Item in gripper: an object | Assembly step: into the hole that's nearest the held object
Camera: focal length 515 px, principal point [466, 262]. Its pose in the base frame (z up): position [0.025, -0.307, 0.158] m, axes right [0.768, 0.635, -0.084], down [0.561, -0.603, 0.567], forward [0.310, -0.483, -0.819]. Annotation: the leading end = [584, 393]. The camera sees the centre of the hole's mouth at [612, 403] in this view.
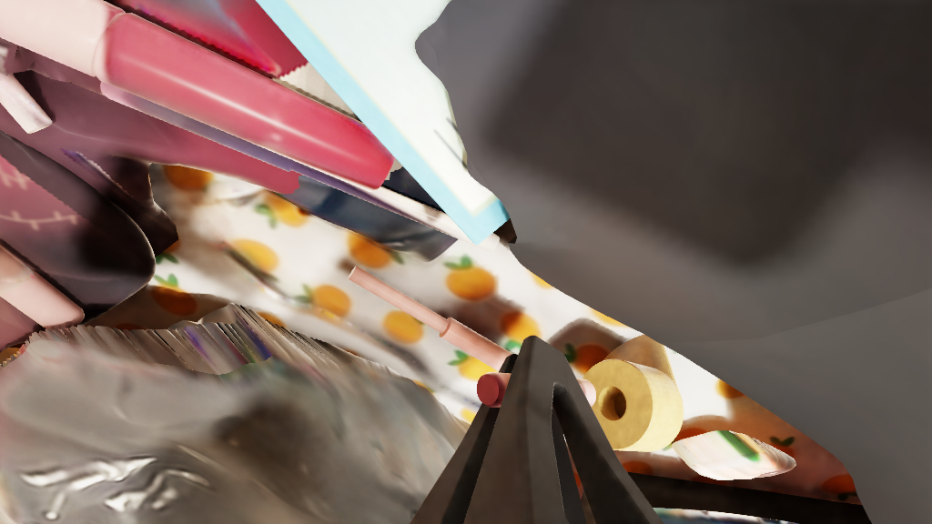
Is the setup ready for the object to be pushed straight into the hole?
No. Swing the object's rear end 3.6° toward the top of the picture and 3.1° to the far side, pivoting on its leading end. Shift the object 1.6 mm toward the bottom of the picture and 2.5 mm to the far side. Then guide it straight in.
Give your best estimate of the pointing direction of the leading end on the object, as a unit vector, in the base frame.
[0.86, -0.01, -0.51]
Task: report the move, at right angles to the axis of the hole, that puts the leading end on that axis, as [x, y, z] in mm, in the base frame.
[0.0, -2.9, -0.1]
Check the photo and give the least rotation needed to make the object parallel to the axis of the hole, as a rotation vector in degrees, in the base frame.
[0, -5, 0]
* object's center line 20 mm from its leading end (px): [546, 392]
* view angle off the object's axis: 31.8°
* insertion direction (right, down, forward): [0.73, 0.26, 0.64]
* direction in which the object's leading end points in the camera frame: [0.70, 0.20, 0.69]
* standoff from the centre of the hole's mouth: 20.1 mm
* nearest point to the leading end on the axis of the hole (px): [577, 397]
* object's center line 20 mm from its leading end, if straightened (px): [544, 387]
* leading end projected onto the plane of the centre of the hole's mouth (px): [618, 399]
